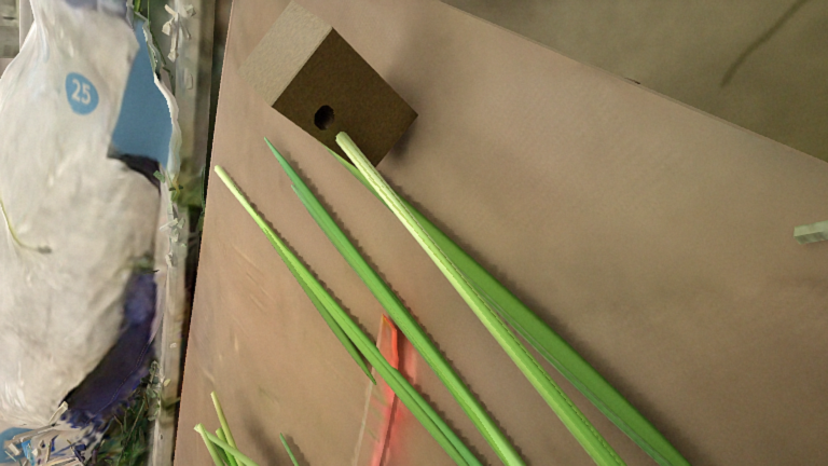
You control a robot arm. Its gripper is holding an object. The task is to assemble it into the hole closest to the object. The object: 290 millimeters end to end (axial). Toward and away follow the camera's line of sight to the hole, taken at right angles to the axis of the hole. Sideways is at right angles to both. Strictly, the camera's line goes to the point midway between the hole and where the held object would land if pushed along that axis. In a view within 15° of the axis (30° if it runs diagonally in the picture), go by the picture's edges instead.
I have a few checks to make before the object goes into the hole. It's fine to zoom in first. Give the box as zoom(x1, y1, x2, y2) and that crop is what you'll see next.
zoom(280, 90, 400, 210)
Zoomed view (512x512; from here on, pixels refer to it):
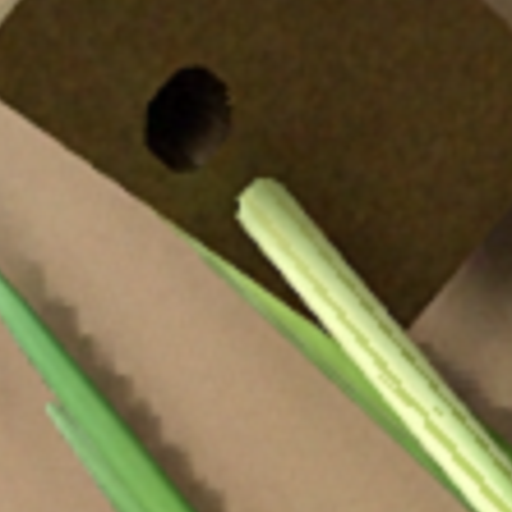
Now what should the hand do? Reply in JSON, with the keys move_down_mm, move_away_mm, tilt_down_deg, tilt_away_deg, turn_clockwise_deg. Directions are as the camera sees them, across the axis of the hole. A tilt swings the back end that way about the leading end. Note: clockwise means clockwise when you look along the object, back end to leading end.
{"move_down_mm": -1.0, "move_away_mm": -9.1, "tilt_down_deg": -5, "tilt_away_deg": 3, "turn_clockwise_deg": 0}
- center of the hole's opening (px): (189, 119)
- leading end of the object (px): (257, 199)
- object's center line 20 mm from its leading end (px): (366, 330)
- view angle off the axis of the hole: 37°
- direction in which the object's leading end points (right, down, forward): [-0.49, -0.60, 0.63]
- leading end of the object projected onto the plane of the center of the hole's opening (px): (250, 193)
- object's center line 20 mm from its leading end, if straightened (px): (389, 319)
